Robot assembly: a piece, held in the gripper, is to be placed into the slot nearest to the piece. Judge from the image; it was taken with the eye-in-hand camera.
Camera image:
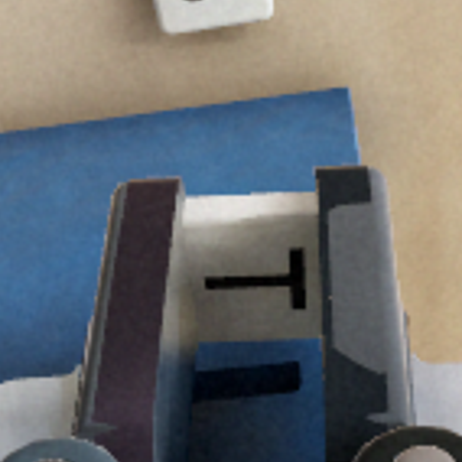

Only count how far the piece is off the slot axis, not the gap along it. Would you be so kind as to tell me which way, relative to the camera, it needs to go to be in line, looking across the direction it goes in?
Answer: Toward the camera

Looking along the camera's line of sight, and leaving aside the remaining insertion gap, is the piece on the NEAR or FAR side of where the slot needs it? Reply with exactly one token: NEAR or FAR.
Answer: FAR

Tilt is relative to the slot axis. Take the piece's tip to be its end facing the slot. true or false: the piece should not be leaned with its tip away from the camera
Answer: true

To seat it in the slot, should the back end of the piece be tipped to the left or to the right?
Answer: left

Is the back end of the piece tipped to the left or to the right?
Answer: right

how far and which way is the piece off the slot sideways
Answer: 6 mm right
